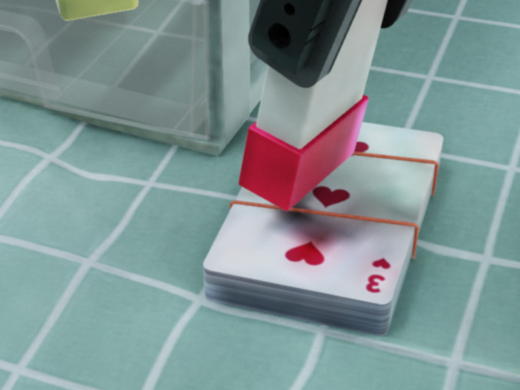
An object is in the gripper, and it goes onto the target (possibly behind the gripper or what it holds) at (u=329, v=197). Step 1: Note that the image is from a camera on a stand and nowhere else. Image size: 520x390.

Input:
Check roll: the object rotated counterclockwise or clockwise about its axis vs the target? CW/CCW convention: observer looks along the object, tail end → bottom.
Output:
clockwise

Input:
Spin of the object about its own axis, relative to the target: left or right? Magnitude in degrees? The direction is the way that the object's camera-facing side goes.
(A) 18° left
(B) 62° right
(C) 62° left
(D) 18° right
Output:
A

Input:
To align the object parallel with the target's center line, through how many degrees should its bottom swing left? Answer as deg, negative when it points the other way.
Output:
-9

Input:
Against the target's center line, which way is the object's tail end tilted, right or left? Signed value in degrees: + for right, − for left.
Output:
9

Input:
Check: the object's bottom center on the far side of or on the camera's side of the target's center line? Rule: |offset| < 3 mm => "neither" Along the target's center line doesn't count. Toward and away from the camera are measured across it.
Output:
camera's side

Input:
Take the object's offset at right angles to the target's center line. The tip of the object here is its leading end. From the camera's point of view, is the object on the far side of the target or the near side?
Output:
The near side

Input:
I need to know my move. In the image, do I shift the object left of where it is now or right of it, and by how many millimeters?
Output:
Right of it, 10.2 mm
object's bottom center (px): (297, 168)
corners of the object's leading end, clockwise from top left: (237, 185), (306, 128), (354, 153), (286, 212)
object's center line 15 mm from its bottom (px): (306, 128)
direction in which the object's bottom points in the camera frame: [-0.08, 0.68, 0.73]
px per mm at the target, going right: 3.3
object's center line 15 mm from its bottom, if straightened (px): (298, 127)
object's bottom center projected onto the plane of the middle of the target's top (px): (296, 207)
